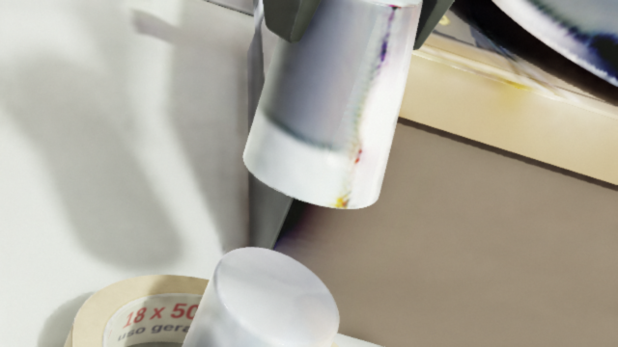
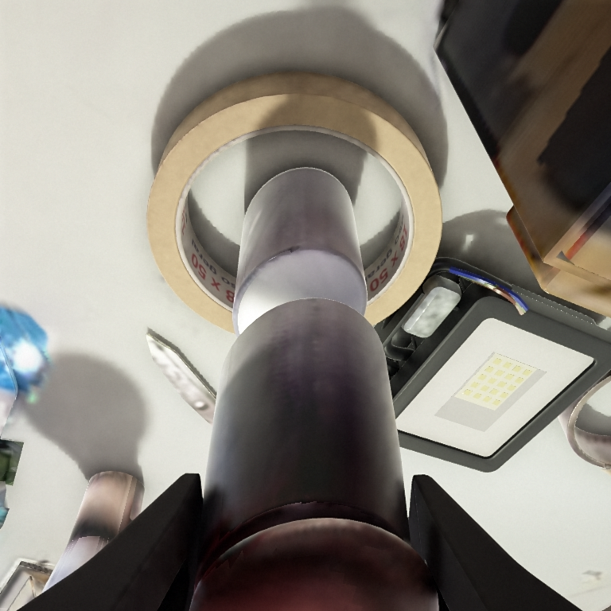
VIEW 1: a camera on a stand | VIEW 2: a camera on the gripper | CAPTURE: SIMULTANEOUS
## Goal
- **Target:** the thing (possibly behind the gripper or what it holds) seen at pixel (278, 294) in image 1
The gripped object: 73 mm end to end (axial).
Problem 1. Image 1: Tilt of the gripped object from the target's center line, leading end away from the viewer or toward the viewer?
Toward

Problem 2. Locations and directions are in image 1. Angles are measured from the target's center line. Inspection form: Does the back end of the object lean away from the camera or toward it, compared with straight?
The back end leans 9° away from the camera.

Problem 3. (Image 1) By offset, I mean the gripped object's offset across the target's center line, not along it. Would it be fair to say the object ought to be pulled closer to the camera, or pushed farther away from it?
pulled

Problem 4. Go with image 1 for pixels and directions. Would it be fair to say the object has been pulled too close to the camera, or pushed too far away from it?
pushed

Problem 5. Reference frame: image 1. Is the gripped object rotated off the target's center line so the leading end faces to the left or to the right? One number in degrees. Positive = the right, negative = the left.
9

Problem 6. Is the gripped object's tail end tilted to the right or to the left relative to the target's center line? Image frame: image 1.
Left
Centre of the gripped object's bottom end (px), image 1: (310, 175)
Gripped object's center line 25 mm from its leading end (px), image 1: (332, 94)
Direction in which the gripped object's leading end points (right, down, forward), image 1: [-0.24, 0.92, 0.31]
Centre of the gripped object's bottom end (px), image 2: (301, 386)
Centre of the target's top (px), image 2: (299, 315)
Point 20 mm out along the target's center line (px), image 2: (300, 362)
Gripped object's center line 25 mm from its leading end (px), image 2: (301, 456)
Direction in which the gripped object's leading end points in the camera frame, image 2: [-0.01, -0.45, 0.89]
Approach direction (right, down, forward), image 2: [-0.02, -0.64, 0.77]
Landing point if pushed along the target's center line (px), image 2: (299, 293)
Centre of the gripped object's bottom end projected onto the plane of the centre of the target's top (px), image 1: (266, 276)
